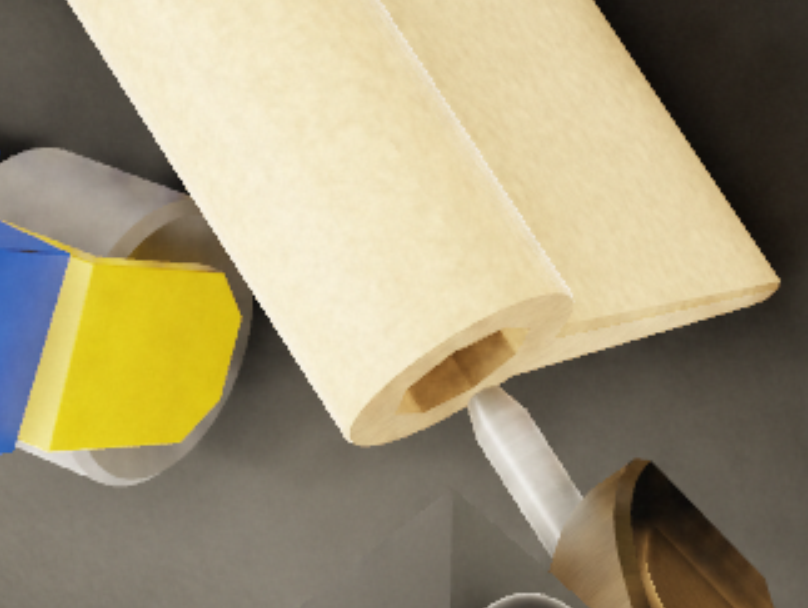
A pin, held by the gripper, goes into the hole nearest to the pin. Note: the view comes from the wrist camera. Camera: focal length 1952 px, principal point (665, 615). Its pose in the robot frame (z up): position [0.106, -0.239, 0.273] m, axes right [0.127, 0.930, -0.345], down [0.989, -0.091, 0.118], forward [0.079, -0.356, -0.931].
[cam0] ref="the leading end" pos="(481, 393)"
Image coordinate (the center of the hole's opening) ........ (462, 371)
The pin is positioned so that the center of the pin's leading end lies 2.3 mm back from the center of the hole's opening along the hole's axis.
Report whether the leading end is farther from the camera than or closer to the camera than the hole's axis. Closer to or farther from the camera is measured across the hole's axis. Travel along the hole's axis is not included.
farther

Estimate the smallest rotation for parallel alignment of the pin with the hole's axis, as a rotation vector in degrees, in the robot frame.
[0, 1, 0]

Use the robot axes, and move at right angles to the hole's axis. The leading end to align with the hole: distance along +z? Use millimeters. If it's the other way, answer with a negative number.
2.8

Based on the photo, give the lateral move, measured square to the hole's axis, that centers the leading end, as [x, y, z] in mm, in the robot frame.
[-0.3, 0.6, 2.8]

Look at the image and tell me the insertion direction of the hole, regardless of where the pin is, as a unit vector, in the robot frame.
[-0.89, -0.46, 0.00]
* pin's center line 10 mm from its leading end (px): (532, 473)
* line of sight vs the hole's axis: 75 deg
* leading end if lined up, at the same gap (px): (474, 390)
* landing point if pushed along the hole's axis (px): (469, 375)
